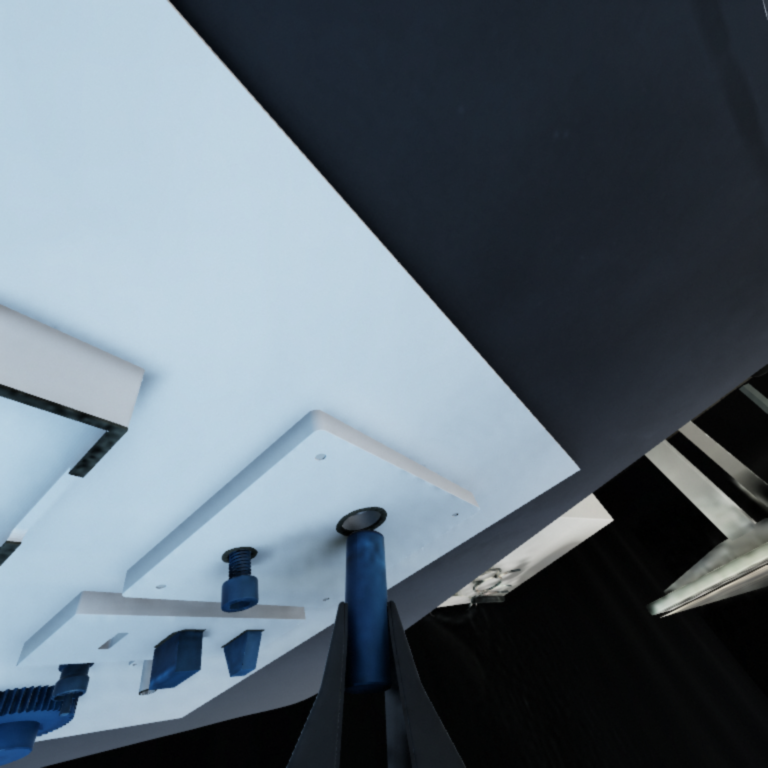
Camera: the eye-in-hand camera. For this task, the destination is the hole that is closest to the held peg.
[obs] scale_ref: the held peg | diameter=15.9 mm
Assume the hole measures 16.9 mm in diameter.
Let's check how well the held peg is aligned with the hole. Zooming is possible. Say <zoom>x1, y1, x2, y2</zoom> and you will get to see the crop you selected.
<zoom>240, 470, 530, 760</zoom>
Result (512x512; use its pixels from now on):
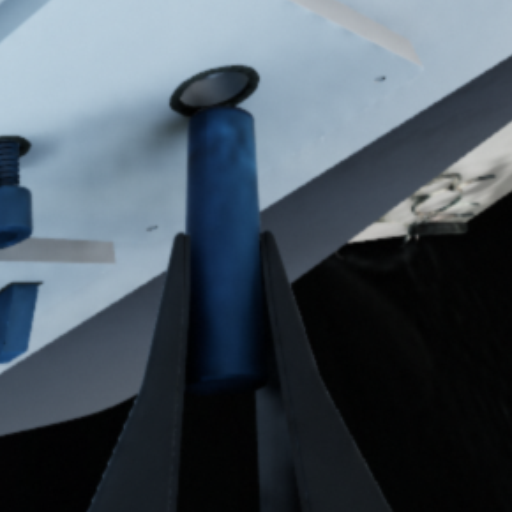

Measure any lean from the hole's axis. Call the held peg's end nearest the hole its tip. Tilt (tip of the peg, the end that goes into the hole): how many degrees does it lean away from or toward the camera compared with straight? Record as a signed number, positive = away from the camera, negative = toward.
3°

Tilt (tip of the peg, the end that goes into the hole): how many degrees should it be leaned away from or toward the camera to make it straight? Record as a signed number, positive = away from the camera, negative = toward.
-3°

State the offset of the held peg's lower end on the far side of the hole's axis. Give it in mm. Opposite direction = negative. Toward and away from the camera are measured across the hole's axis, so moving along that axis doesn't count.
5.4

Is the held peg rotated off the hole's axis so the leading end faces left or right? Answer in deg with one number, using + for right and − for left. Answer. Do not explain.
13

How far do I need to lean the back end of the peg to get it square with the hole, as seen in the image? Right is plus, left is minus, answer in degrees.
13°
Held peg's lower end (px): x=221, y=120
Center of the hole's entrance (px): x=215, y=91
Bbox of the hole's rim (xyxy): [180, 71, 249, 110]
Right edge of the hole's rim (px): x=249, y=80
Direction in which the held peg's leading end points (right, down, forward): [-0.05, -0.66, 0.75]
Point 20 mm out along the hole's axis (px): x=237, y=176
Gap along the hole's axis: 4.8 mm
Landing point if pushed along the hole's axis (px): x=216, y=102
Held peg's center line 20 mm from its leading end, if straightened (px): x=243, y=207
